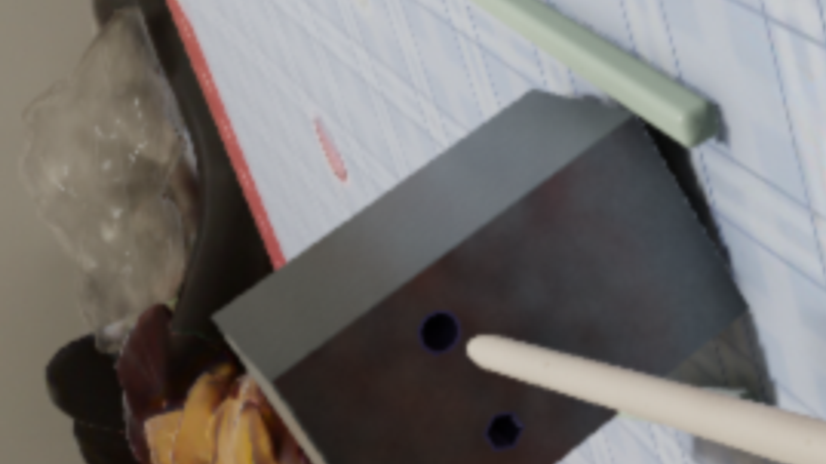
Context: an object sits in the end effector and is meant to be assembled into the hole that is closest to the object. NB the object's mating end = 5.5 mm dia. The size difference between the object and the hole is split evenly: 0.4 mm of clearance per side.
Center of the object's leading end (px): (471, 346)
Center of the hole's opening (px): (439, 332)
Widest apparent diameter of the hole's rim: 39 px
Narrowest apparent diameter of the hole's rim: 35 px
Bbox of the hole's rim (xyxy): [421, 313, 457, 351]
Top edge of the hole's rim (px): (439, 313)
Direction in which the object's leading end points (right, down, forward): [-0.59, 0.00, 0.81]
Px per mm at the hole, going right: 5.7
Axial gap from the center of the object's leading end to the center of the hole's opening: 23.5 mm
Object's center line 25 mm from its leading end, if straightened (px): (527, 385)
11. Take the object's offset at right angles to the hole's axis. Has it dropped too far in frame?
No
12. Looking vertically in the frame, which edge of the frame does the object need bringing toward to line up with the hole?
The bottom edge
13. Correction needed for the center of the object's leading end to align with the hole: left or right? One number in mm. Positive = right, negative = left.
+2.4
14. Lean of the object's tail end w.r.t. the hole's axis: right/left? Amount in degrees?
12° right
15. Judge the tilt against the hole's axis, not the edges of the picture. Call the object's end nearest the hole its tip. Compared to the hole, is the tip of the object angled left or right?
Left.
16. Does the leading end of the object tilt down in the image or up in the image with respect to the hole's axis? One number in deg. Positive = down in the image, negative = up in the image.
+3
